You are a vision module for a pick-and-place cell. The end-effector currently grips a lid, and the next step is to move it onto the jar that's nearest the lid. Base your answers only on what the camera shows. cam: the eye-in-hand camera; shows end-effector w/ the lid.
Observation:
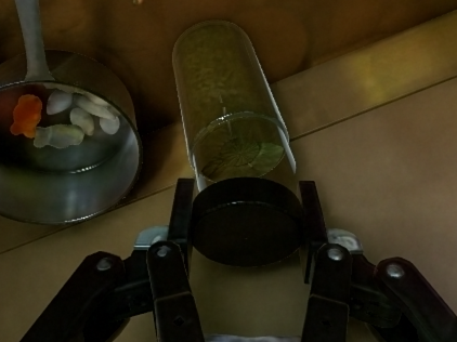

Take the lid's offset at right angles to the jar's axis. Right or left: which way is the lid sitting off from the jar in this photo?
left

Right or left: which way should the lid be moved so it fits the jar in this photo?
right

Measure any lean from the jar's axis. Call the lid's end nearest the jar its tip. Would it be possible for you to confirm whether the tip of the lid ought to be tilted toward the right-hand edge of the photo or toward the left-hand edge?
It ought to be tilted toward the left-hand edge.

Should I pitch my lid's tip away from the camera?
No.

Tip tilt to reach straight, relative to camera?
2.4° toward the camera.

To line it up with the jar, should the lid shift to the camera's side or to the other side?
the camera's side

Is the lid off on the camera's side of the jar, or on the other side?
the other side
